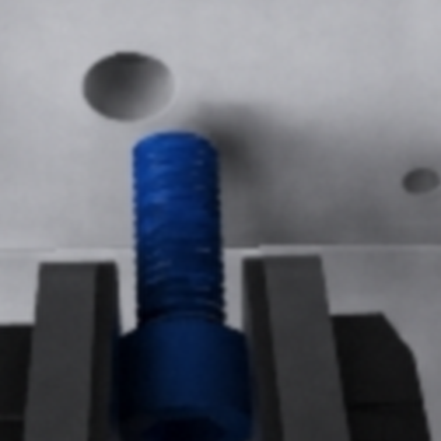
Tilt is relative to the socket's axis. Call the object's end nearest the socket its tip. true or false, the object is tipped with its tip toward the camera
true
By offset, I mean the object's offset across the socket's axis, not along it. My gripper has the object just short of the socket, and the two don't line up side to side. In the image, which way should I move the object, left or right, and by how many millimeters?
Left, 4.3 mm
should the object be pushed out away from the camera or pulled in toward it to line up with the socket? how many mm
pulled in toward the camera, 4.2 mm
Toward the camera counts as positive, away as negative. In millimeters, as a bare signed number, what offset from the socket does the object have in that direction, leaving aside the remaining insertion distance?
-4.2
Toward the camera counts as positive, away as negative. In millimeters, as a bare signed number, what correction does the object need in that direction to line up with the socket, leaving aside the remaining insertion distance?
4.2
